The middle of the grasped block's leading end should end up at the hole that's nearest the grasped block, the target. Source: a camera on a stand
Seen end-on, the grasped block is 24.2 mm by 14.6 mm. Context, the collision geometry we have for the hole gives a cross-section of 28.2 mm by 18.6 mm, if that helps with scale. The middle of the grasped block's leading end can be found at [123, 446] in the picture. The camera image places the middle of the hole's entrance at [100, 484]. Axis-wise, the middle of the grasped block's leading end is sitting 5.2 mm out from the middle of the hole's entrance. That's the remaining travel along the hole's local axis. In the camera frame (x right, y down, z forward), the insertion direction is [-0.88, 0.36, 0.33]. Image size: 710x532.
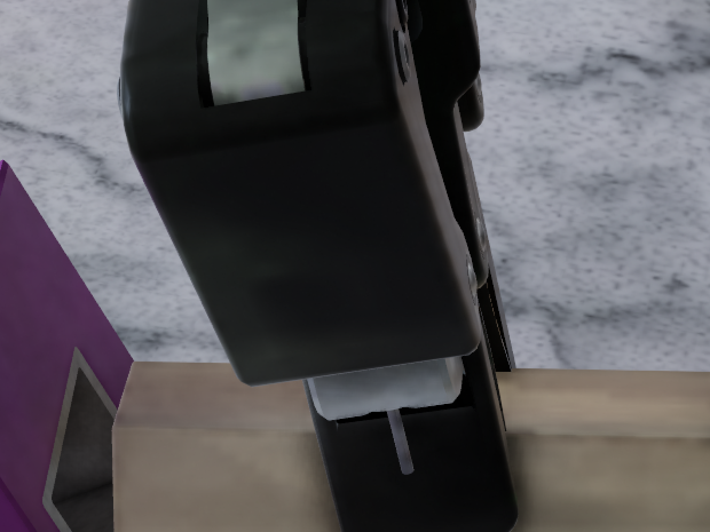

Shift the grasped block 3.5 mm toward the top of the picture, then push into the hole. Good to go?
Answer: Not yet. That move goes the wrong way. Swing the grasped block's tail end 21° toward the top of the picture and 15° to the near side, pivoting on its leading end. Twist it 16° counterclockwise, as seen from its tail end. Shift the grasped block 3.5 mm toward the bottom of the picture. Then guide it straight in.
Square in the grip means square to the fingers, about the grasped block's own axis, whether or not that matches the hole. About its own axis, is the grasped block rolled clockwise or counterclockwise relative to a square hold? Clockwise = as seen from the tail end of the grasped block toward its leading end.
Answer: Clockwise
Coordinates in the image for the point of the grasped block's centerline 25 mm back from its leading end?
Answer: [320, 450]
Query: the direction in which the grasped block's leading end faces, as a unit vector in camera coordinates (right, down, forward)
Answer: [-0.99, -0.01, 0.10]
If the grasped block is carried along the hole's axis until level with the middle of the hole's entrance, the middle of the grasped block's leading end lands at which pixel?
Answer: [87, 459]
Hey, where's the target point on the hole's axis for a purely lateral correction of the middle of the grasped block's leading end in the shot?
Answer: [135, 471]
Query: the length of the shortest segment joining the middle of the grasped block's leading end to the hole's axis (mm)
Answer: 3.7
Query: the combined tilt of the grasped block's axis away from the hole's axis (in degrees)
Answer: 26
